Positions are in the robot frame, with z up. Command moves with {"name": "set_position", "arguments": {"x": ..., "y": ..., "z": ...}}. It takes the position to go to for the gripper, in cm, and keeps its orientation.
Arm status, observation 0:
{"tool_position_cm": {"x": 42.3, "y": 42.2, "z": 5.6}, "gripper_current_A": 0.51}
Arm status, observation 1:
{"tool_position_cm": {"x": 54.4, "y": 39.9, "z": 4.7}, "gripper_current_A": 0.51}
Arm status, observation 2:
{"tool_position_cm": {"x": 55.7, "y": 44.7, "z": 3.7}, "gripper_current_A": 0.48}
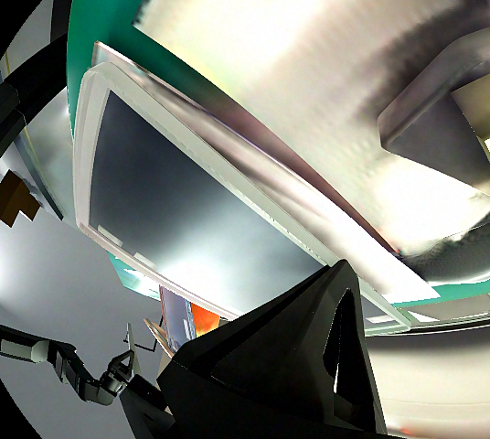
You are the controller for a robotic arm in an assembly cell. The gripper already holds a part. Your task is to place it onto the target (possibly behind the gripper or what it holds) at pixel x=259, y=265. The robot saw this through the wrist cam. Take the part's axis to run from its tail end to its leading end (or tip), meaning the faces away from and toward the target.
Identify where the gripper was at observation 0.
{"x": 42.3, "y": 42.2, "z": 5.6}
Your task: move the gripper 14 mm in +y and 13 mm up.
{"name": "set_position", "arguments": {"x": 55.7, "y": 46.1, "z": 5.0}}
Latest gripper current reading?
0.48 A
